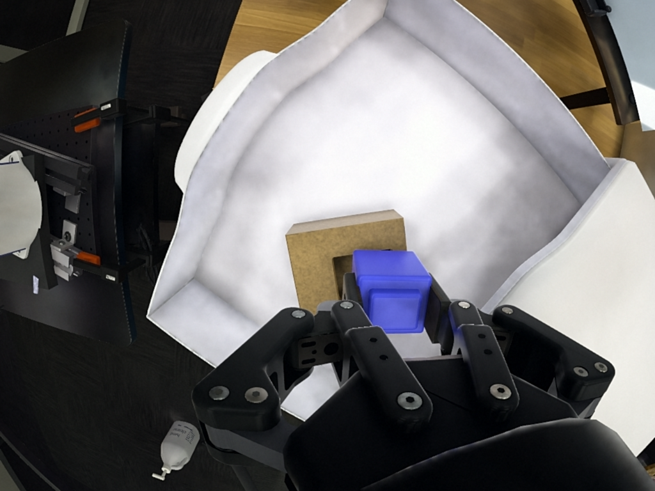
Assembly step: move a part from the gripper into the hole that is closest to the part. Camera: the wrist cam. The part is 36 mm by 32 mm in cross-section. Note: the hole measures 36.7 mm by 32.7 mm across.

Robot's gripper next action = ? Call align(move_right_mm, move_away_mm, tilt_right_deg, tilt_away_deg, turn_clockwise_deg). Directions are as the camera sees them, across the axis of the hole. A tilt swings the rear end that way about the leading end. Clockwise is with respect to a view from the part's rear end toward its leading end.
align(-10.0, 0.5, 0, -4, -10)
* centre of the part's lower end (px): [382, 275]
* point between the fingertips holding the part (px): [386, 288]
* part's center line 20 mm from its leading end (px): [387, 289]
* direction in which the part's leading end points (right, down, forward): [0.02, -0.31, 0.95]
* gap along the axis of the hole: 3.1 mm
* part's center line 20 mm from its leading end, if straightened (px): [386, 287]
